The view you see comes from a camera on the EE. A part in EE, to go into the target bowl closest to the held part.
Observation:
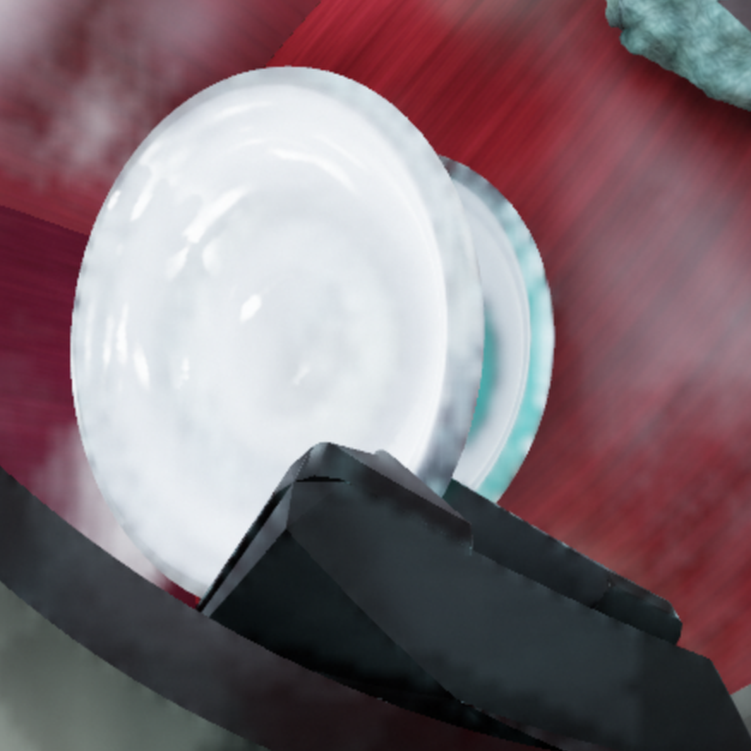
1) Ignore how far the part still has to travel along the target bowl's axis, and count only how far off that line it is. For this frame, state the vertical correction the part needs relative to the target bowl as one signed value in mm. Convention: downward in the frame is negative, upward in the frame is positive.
+1 mm
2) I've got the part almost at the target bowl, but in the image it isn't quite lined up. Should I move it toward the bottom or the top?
top
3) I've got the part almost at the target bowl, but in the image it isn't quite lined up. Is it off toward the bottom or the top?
bottom
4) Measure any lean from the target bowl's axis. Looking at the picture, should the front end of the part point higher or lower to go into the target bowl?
lower
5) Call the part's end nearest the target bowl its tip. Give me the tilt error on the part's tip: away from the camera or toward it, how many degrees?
Away from the camera, 10°
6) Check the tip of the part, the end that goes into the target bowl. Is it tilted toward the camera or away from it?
Away from it
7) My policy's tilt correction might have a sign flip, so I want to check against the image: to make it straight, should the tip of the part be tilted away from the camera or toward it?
The tip should be tilted toward the camera.
